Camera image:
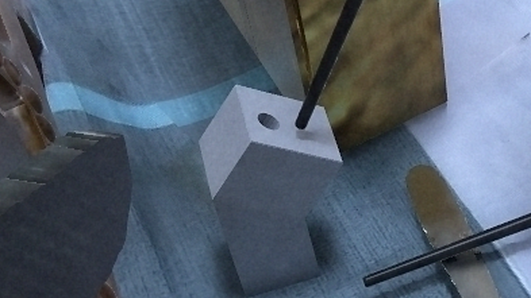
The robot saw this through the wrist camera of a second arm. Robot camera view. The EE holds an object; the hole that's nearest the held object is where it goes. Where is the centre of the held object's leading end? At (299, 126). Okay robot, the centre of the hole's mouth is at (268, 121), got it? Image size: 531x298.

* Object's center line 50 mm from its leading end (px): (347, 16)
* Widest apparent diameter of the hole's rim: 25 px
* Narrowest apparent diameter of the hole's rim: 13 px
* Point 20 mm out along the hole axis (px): (294, 82)
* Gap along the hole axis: 4 mm
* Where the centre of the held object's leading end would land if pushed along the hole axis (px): (294, 134)
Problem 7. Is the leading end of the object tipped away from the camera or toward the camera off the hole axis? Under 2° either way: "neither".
neither
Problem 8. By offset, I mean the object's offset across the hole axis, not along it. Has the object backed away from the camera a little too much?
Yes
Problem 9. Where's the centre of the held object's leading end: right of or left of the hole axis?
Right
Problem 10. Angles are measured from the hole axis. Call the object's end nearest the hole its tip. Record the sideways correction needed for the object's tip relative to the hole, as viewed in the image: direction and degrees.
Left, 9°
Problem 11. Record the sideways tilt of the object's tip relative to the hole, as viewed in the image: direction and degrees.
Right, 9°
